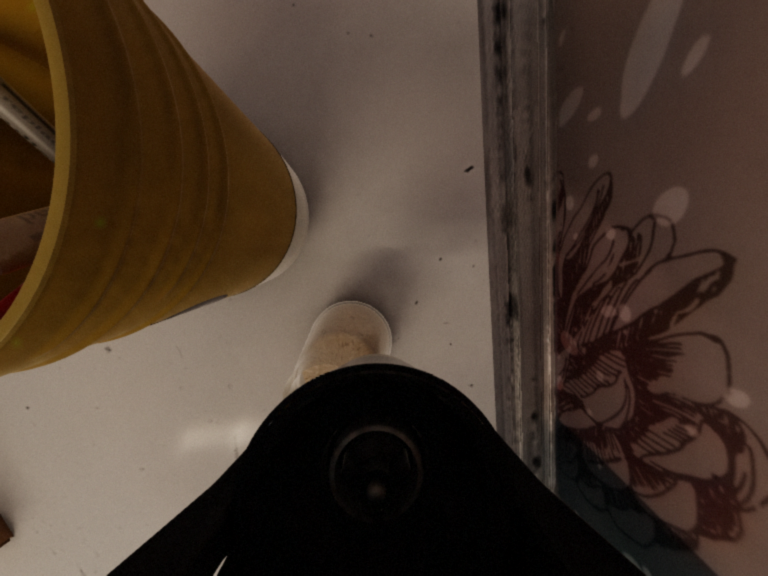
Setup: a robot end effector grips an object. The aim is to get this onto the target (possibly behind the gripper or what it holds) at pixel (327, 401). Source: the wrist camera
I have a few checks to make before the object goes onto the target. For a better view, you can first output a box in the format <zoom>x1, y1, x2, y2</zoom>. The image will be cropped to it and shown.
<zoom>190, 266, 500, 576</zoom>
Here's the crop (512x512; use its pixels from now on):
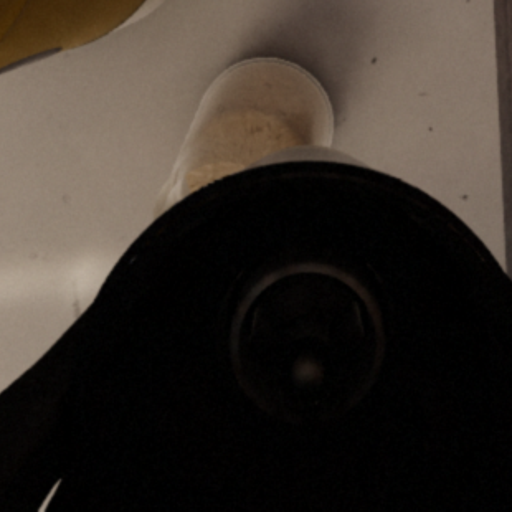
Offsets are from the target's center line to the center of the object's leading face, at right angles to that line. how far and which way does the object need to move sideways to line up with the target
21 mm left
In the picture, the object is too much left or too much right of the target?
Too much right
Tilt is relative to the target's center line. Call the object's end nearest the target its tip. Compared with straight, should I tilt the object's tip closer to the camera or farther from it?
Closer to the camera.
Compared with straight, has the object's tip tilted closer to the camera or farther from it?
Farther from the camera.
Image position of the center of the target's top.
(226, 224)
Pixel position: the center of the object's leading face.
(307, 236)
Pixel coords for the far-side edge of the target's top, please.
(212, 290)
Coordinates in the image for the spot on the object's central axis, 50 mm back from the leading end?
(307, 380)
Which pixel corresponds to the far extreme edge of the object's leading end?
(287, 329)
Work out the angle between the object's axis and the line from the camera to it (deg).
21.5 degrees
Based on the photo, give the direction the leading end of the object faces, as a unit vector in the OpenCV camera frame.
[-0.03, 0.06, 1.00]
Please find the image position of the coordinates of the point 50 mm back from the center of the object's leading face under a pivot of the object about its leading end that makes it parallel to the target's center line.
(295, 446)
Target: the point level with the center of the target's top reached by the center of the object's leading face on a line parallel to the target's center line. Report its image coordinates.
(308, 225)
